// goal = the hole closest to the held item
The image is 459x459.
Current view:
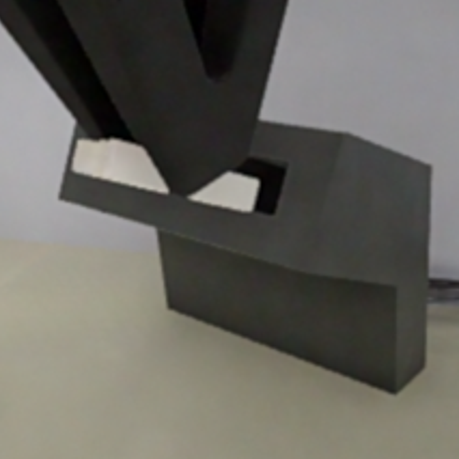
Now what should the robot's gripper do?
Shift the held item 2 mm up in the image and 9 mm farther from the camera. Then push it straight in.

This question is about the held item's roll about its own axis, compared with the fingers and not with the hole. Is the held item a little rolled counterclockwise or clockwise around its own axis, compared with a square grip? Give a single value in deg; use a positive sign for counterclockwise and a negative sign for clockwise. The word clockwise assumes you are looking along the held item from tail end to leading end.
1

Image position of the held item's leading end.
(235, 192)

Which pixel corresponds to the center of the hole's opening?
(252, 183)

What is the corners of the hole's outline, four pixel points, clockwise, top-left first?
(230, 151), (289, 162), (274, 217), (217, 203)

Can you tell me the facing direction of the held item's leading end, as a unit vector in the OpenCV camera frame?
[0.72, 0.08, 0.69]

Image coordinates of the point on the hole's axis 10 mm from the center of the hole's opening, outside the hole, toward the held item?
(217, 174)

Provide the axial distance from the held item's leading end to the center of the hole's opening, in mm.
16

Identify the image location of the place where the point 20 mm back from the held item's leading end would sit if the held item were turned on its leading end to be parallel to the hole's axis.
(149, 171)

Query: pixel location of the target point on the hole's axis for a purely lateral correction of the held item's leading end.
(193, 167)

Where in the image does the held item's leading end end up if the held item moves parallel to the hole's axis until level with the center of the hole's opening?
(292, 206)
